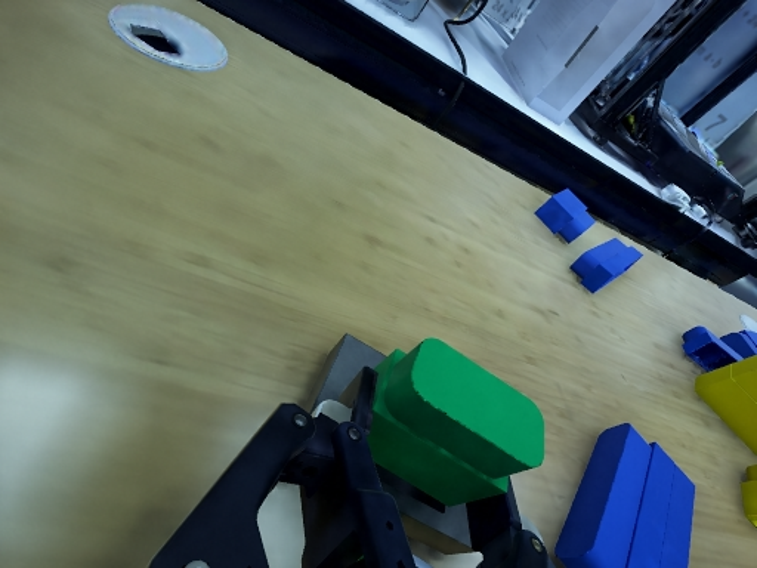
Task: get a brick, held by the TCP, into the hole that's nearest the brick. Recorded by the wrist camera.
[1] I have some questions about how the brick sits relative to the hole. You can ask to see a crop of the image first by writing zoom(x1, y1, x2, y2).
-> zoom(310, 318, 560, 568)
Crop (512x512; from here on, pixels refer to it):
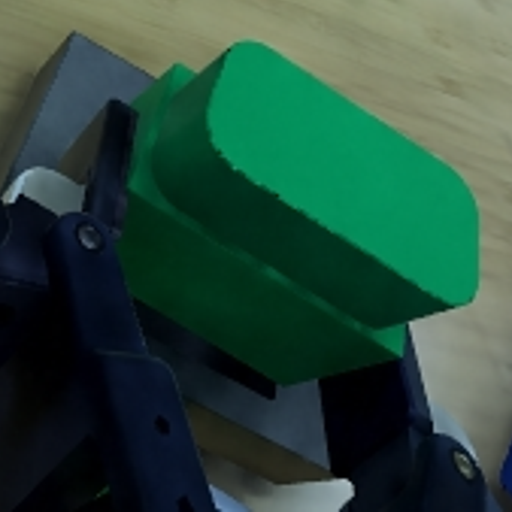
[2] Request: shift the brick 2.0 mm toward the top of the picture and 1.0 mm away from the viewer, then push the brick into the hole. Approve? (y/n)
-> No. That move goes the wrong way. Turn the brick 3° anticlockwise, as seen from its rear end. Move the brick 2.0 mm toward the bottom of the picture and 1.0 mm away from the viewer. Then guide it straight in.
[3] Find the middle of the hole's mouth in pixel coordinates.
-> (175, 270)
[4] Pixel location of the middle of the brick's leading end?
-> (189, 252)
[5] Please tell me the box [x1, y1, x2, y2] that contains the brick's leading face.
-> [48, 127, 308, 388]
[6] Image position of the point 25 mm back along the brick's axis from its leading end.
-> (249, 221)
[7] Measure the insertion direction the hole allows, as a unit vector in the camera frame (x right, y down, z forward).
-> [-0.46, 0.56, 0.69]
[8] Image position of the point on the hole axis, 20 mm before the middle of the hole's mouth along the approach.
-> (218, 248)
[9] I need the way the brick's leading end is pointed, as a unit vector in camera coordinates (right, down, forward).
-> [-0.46, 0.55, 0.69]
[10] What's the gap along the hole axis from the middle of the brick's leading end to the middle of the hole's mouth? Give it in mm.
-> 10.2 mm
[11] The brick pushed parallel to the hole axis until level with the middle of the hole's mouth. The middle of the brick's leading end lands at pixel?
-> (168, 263)
